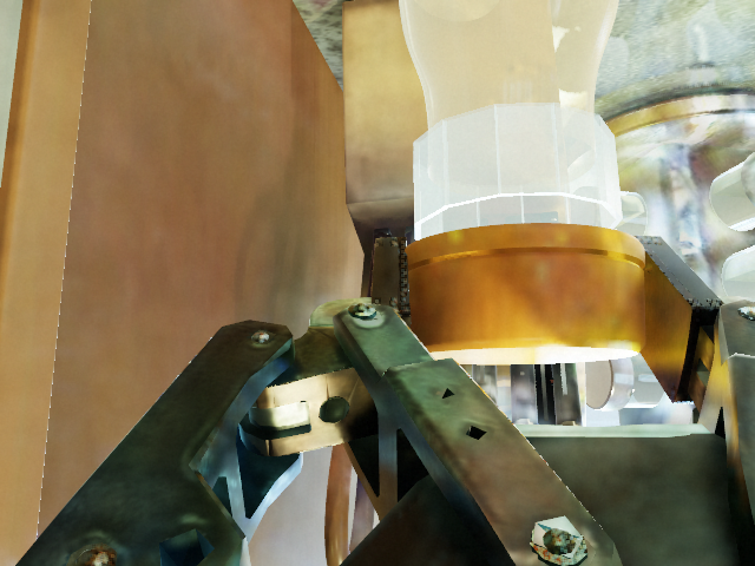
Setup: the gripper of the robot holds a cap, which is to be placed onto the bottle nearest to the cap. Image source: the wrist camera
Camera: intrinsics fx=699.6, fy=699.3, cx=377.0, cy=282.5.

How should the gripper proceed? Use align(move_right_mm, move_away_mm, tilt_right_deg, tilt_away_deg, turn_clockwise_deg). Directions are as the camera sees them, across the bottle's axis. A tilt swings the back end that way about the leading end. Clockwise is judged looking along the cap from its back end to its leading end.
align(-0.4, 3.3, 2, -3, 0)
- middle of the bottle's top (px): (514, 230)
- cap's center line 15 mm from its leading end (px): (519, 318)
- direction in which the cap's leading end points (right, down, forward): [0.01, -0.98, 0.19]
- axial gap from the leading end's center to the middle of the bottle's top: 7 mm
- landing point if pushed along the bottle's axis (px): (515, 226)
